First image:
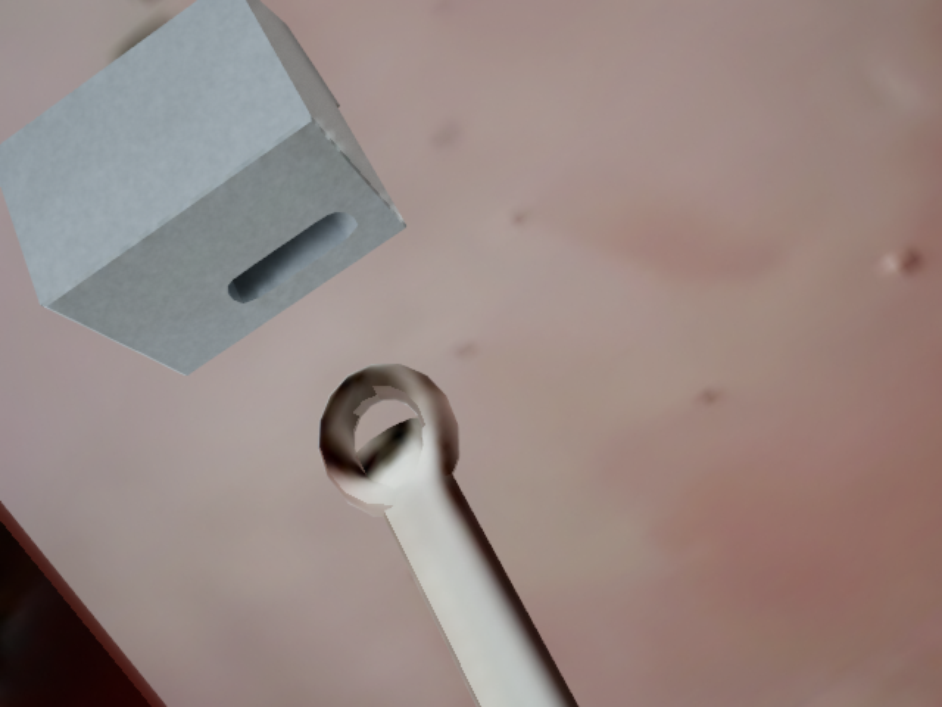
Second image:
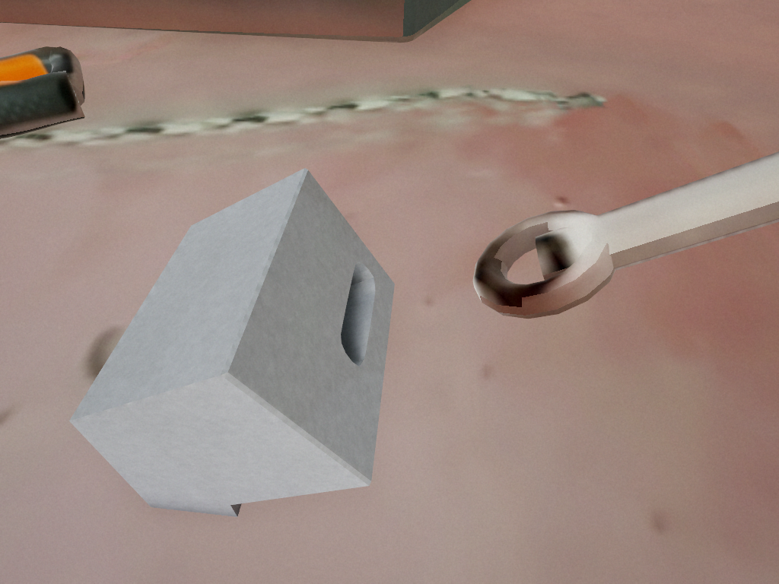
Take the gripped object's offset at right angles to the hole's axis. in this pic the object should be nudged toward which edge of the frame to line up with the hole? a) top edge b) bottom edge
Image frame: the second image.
a
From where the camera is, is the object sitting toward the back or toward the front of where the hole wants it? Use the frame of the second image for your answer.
back
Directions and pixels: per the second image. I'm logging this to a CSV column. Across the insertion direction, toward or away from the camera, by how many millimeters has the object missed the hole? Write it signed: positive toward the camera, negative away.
-1.6
